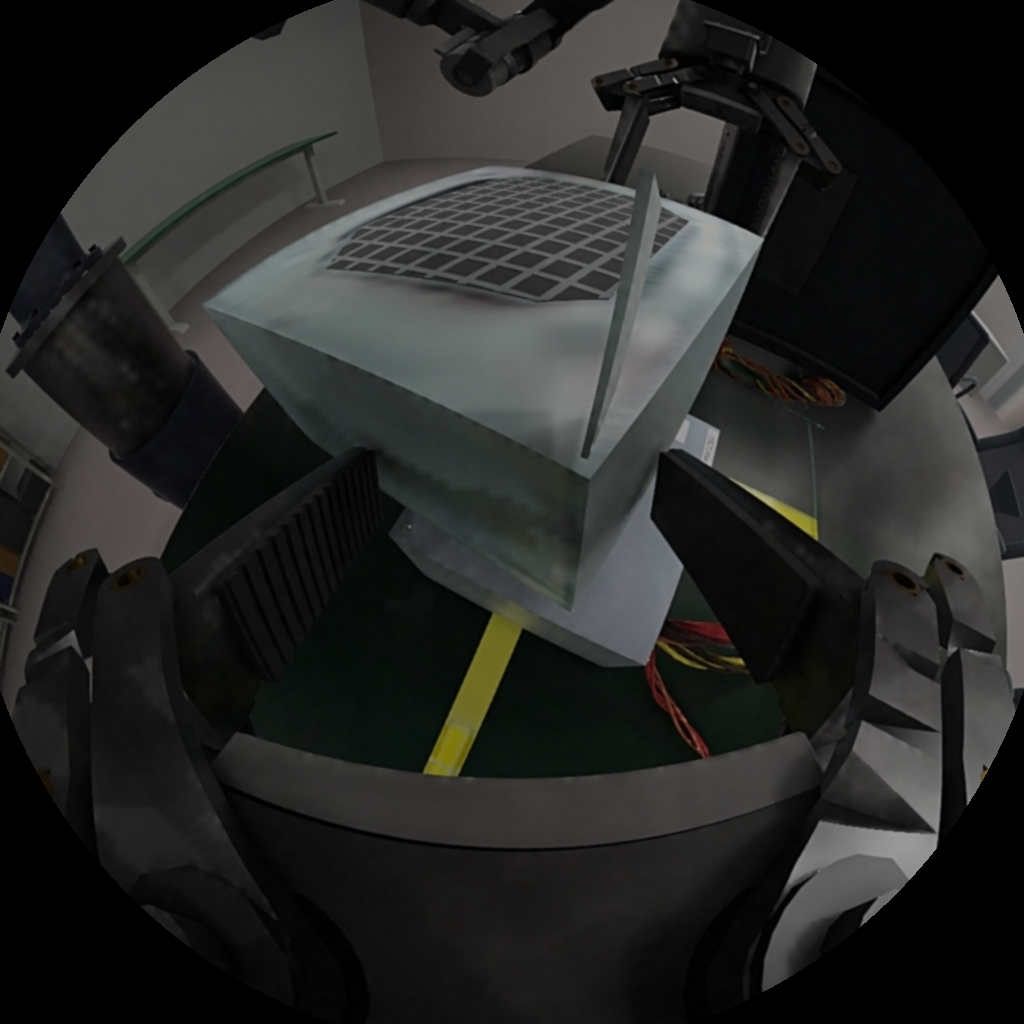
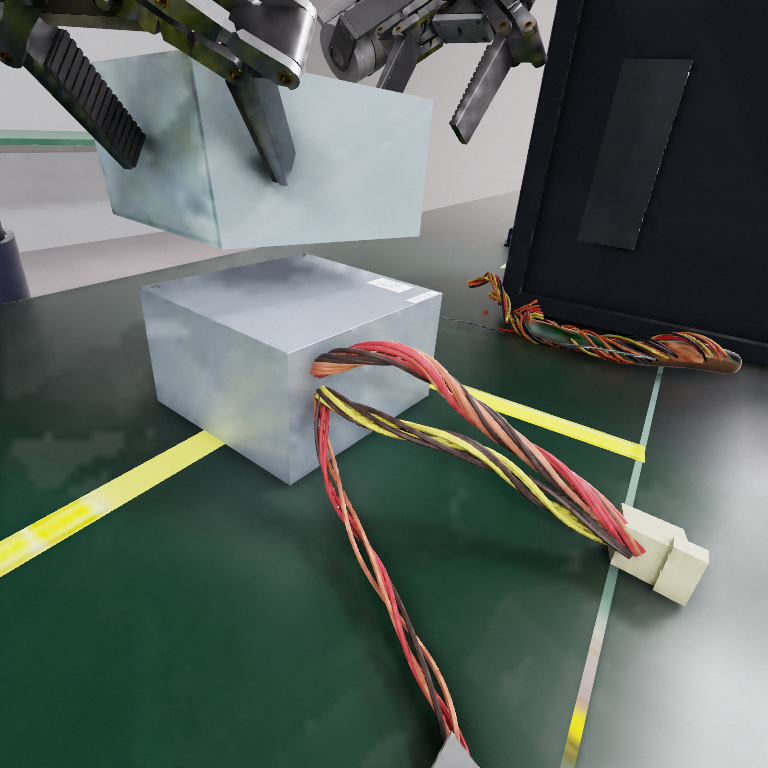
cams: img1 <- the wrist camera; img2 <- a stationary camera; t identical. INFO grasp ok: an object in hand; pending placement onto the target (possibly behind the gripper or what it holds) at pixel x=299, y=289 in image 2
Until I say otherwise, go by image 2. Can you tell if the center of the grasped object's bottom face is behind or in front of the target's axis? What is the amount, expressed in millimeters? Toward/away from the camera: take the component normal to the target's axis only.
behind, 33 mm
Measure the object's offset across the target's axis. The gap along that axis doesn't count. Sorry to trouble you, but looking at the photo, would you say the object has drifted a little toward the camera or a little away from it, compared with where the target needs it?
away
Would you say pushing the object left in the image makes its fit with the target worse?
Yes
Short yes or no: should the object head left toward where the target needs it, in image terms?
No
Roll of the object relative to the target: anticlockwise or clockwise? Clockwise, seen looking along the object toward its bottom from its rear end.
clockwise
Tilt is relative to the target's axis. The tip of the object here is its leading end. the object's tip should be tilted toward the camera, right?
no
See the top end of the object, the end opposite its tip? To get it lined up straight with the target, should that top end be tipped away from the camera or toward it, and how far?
Toward the camera, 4 degrees.
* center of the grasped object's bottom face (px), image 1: (522, 391)
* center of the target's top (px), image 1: (578, 473)
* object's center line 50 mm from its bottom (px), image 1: (523, 300)
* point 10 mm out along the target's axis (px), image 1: (581, 463)
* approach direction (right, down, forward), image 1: [0.00, 0.40, 0.92]
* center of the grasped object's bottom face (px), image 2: (269, 225)
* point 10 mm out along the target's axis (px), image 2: (299, 275)
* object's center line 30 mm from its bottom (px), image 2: (268, 179)
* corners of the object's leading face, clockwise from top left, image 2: (111, 213), (294, 211), (419, 236), (223, 250)
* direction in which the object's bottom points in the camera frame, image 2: [-0.08, 0.91, 0.41]
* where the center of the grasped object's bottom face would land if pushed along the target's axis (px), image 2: (270, 275)
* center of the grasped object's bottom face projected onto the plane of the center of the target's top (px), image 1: (520, 434)
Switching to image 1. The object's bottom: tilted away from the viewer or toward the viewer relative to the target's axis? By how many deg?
toward, 4°
